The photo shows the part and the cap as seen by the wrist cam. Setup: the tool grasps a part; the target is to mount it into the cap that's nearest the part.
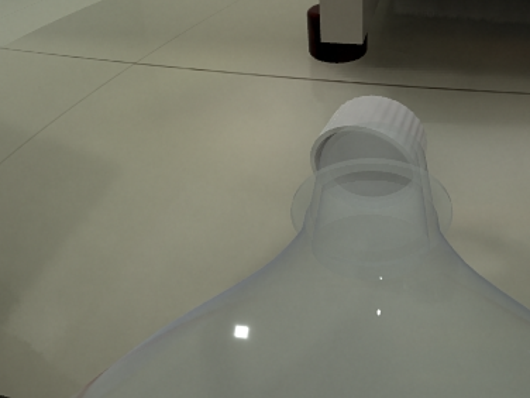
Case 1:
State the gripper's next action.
Tilt the part's tail end 14° to the left and 5° further from the camera, pivoting on its leading end. Shift the part 1.6 mm to the left and 8.7 mm further from the camera. Then push it straight in.
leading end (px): (372, 165)
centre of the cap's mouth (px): (362, 172)
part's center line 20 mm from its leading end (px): (371, 231)
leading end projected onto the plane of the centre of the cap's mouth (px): (378, 152)
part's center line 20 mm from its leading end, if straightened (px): (344, 228)
